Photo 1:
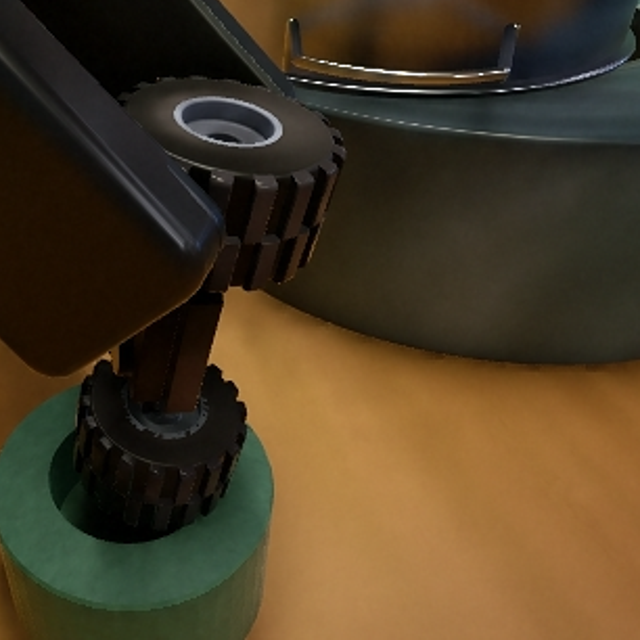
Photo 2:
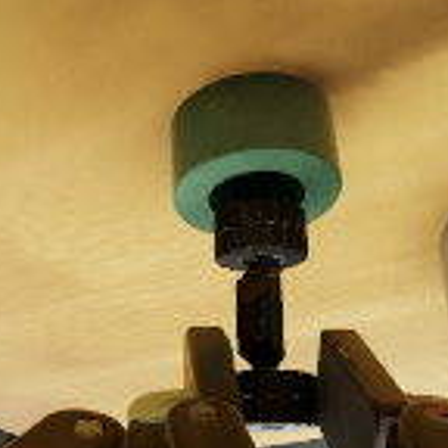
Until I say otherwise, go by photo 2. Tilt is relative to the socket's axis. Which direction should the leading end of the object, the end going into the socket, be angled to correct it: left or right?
left
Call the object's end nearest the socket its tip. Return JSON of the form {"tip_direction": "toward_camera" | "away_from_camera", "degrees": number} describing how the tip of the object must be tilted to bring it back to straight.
{"tip_direction": "away_from_camera", "degrees": 10}
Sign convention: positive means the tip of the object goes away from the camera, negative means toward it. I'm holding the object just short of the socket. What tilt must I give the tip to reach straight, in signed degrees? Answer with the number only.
10
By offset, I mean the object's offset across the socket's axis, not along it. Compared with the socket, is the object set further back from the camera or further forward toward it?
Further back
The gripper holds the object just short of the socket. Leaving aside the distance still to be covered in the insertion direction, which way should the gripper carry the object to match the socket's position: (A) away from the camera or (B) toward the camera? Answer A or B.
B
